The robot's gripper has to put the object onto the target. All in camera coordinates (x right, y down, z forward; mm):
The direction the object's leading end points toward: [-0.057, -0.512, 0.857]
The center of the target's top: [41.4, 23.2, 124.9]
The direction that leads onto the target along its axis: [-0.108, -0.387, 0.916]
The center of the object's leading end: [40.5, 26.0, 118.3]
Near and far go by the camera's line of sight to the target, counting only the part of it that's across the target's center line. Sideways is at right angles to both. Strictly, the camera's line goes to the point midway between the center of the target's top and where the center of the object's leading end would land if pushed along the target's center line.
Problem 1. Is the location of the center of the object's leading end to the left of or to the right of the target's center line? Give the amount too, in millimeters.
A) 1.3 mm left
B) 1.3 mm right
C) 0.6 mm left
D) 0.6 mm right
A
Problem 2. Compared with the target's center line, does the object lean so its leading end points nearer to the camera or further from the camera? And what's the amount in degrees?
Nearer, 4.7°
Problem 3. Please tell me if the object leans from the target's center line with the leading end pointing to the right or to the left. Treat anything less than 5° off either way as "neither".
Right
